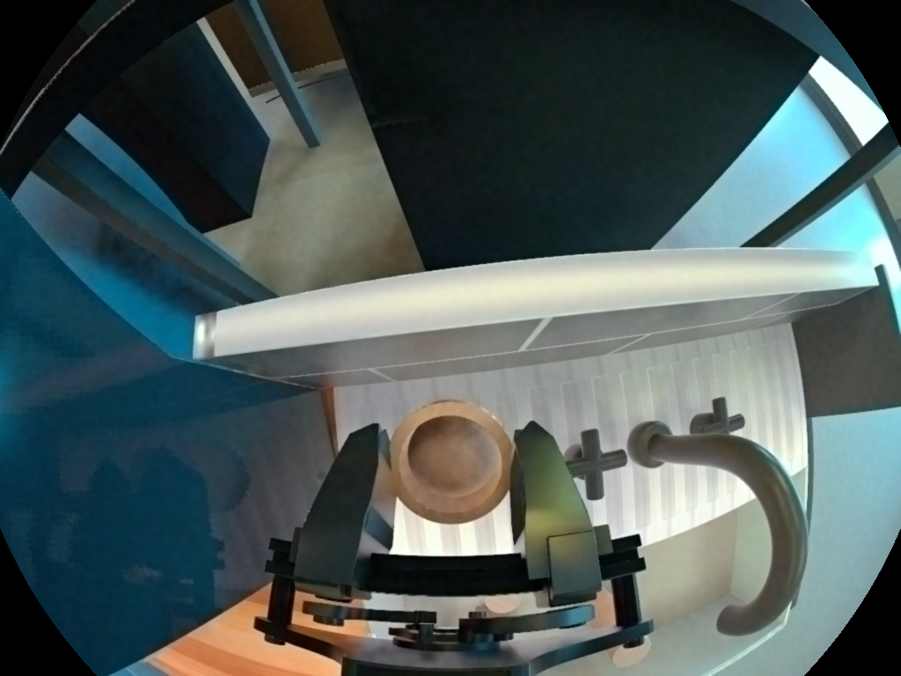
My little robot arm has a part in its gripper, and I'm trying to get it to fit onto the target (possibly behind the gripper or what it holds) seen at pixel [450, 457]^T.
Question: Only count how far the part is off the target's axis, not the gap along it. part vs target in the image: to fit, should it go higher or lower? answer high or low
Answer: low
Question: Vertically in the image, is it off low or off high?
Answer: High
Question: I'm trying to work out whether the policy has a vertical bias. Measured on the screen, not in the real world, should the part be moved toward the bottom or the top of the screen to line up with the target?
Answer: Bottom
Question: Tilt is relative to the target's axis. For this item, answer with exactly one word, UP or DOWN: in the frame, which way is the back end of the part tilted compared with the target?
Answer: DOWN
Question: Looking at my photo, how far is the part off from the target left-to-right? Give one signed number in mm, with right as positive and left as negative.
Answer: +1.1 mm
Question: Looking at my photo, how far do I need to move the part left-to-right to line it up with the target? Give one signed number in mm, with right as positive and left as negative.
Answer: -1.1 mm
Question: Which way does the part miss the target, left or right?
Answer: right
